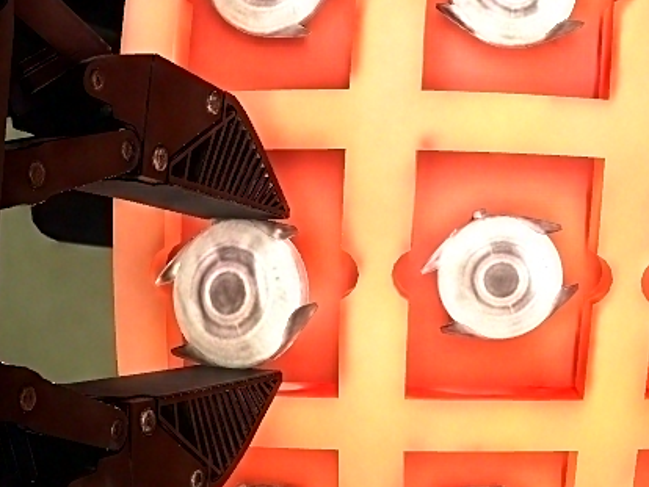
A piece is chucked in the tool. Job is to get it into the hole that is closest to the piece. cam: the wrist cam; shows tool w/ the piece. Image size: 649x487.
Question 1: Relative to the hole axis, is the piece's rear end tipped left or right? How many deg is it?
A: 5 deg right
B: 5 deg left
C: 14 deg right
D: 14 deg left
D

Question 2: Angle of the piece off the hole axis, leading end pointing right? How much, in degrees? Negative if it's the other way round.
14

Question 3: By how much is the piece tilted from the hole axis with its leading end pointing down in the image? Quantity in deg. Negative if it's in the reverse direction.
12

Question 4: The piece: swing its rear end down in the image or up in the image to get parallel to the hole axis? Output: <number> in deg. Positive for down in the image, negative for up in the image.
12

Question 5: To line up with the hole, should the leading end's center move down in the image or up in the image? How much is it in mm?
Up, 0.6 mm
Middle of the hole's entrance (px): (250, 276)
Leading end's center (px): (245, 293)
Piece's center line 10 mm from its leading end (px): (227, 293)
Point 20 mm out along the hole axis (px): (233, 287)
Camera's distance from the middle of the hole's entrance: 23.9 cm
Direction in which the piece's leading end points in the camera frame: [0.17, 0.03, 0.99]
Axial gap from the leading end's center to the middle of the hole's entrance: 27.9 mm
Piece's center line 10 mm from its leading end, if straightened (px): (236, 300)
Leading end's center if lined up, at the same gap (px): (225, 292)
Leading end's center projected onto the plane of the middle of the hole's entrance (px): (268, 277)
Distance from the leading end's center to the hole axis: 6.0 mm
